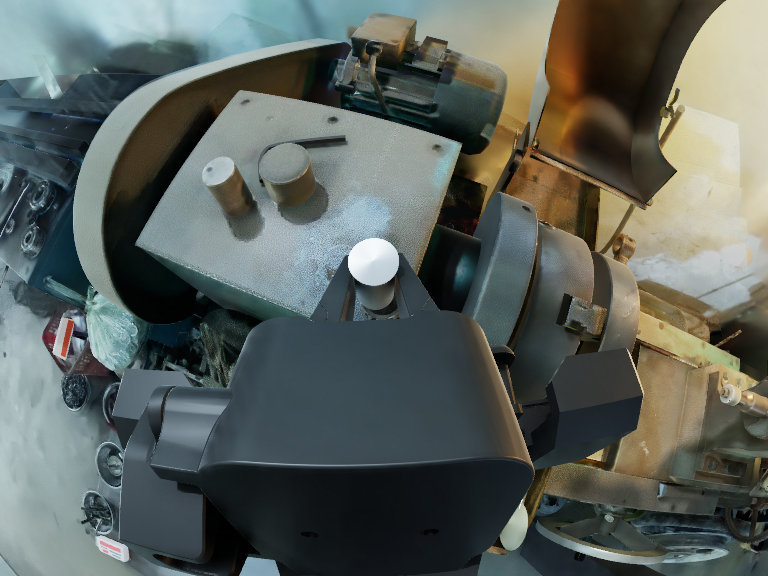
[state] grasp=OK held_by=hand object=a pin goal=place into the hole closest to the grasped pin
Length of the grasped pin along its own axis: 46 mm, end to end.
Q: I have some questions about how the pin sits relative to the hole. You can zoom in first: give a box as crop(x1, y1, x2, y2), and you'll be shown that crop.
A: crop(330, 250, 430, 350)
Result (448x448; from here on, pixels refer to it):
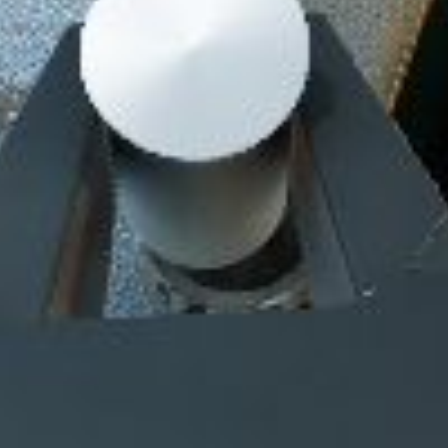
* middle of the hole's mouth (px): (234, 211)
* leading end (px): (204, 190)
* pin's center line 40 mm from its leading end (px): (196, 70)
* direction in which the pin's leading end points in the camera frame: [0.00, 0.30, 0.95]
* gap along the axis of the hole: 3 mm
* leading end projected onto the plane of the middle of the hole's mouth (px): (204, 198)
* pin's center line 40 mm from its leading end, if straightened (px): (205, 68)

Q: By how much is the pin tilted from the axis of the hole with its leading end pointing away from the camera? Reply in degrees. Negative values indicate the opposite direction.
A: 0

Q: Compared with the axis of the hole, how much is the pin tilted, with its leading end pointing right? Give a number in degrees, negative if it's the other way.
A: 1
